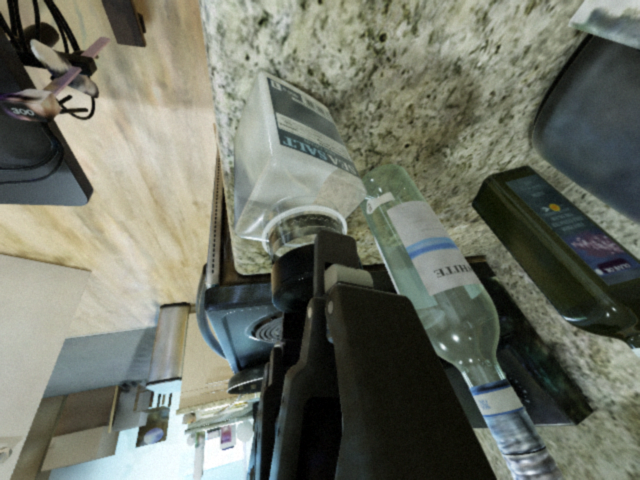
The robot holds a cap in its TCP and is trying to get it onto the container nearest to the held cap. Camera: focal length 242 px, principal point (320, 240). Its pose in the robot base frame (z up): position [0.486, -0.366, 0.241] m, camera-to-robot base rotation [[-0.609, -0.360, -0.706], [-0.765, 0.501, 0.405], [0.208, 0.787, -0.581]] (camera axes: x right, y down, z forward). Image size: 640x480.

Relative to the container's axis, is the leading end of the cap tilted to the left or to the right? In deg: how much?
4° right
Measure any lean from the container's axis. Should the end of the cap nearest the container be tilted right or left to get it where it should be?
left
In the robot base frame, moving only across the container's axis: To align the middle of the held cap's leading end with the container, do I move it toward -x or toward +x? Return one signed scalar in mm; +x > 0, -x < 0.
5.9
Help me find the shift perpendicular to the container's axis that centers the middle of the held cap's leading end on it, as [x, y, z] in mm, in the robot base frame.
[5.9, -1.3, 0.0]
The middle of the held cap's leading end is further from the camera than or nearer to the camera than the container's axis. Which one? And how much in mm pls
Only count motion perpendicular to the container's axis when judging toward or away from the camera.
5.6 mm further
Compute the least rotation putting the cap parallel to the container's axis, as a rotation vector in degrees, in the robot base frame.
[3, -3, 0]
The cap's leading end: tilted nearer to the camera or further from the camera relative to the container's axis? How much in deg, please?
1° further
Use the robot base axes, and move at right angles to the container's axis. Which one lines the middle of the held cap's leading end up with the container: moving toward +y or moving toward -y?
-y
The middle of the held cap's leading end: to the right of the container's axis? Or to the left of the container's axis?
Right
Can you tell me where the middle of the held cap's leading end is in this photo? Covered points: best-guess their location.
(316, 268)
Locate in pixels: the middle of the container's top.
(310, 257)
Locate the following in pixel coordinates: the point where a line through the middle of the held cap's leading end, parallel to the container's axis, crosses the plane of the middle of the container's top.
(314, 261)
